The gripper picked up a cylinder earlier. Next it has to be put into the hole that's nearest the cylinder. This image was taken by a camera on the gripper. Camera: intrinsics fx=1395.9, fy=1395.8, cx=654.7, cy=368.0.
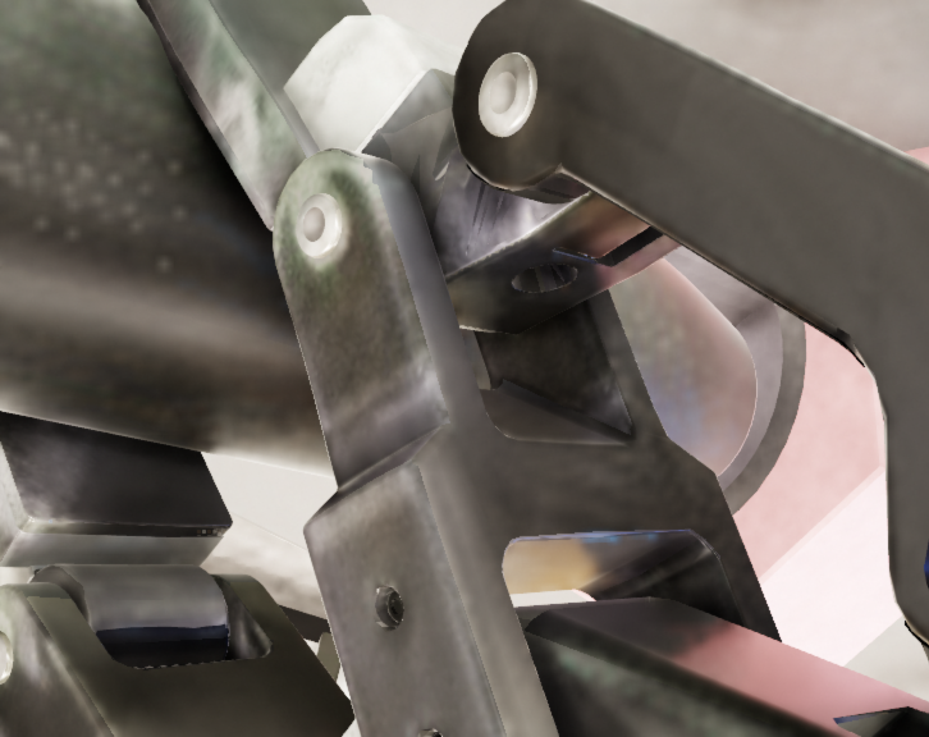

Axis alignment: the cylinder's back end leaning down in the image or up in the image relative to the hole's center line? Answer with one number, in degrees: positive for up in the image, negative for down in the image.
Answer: 1
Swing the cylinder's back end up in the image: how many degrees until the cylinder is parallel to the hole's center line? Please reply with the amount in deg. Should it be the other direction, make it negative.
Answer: -1
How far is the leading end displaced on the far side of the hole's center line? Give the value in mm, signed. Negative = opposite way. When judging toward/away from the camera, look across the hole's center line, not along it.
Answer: -9.7
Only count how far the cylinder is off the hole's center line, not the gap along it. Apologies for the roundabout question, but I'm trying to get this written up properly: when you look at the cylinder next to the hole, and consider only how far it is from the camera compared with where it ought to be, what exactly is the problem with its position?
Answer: It's too close to the camera
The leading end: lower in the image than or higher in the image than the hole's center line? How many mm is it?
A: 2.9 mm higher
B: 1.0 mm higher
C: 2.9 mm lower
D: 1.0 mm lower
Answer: C
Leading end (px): [690, 405]
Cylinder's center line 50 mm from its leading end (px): [404, 313]
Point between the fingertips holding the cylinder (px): [111, 123]
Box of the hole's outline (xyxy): [567, 240, 781, 518]
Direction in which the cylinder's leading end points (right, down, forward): [0.66, 0.22, 0.72]
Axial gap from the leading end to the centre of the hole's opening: 4.3 mm
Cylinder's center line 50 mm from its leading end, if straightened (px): [402, 320]
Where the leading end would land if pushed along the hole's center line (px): [710, 411]
